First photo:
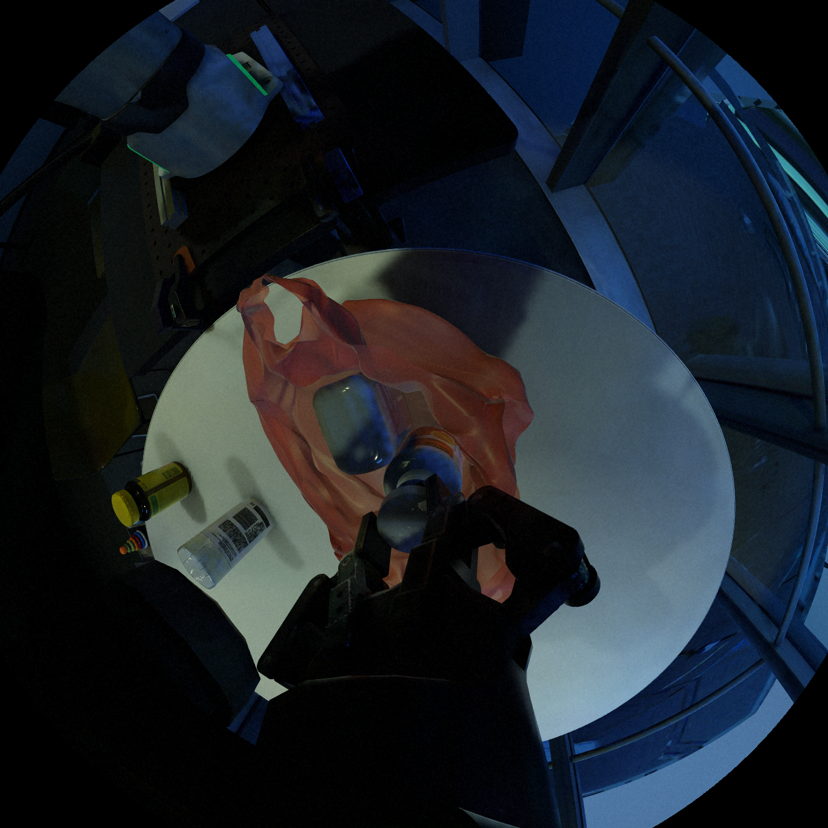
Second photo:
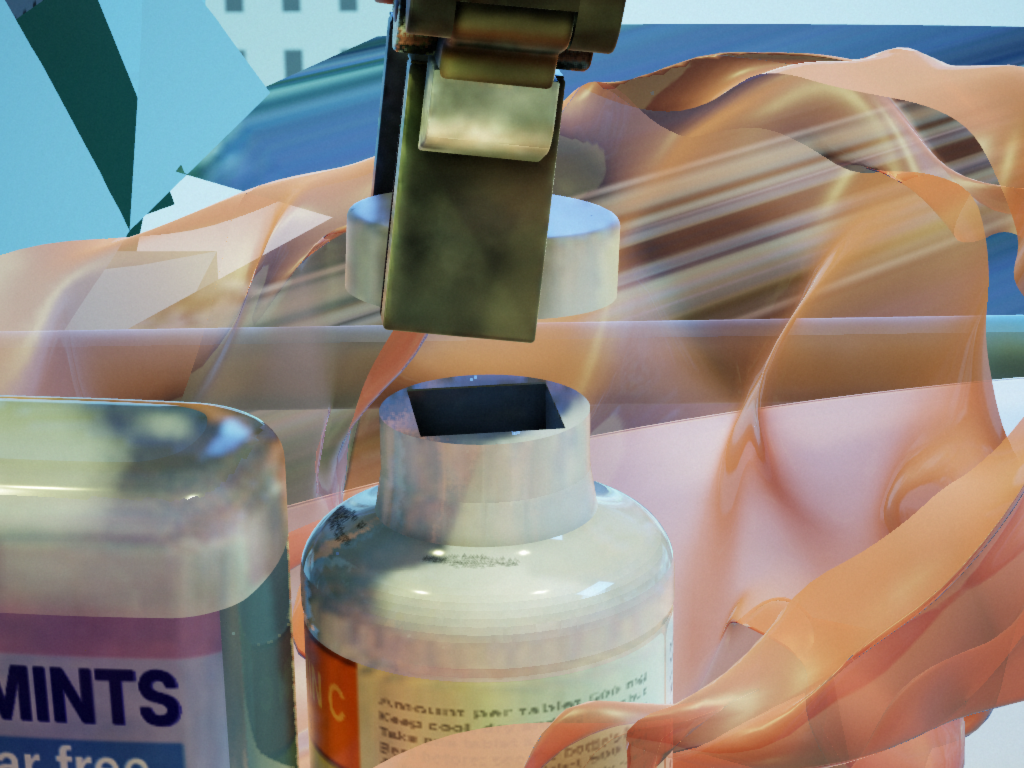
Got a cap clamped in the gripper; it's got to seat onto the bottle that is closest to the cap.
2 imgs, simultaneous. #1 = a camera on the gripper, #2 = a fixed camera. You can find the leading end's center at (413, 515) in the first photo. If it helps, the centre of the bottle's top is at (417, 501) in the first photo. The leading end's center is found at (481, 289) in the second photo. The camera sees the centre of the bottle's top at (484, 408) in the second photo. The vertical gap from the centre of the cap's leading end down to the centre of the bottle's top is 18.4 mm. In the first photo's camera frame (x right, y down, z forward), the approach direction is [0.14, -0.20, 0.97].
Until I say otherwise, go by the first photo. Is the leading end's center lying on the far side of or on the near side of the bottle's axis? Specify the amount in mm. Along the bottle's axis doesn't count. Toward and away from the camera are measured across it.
0.1 mm to the near side
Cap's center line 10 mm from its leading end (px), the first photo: (412, 524)
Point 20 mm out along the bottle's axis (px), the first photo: (412, 517)
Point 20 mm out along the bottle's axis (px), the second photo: (482, 278)
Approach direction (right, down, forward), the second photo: [0.01, 0.95, 0.32]
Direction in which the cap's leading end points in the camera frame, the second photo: [-0.04, 0.97, 0.25]
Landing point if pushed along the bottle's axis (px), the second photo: (483, 408)
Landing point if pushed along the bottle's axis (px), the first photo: (417, 501)
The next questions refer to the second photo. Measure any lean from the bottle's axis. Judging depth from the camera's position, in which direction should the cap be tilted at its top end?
Toward the camera's position
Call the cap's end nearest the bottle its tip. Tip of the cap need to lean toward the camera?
No
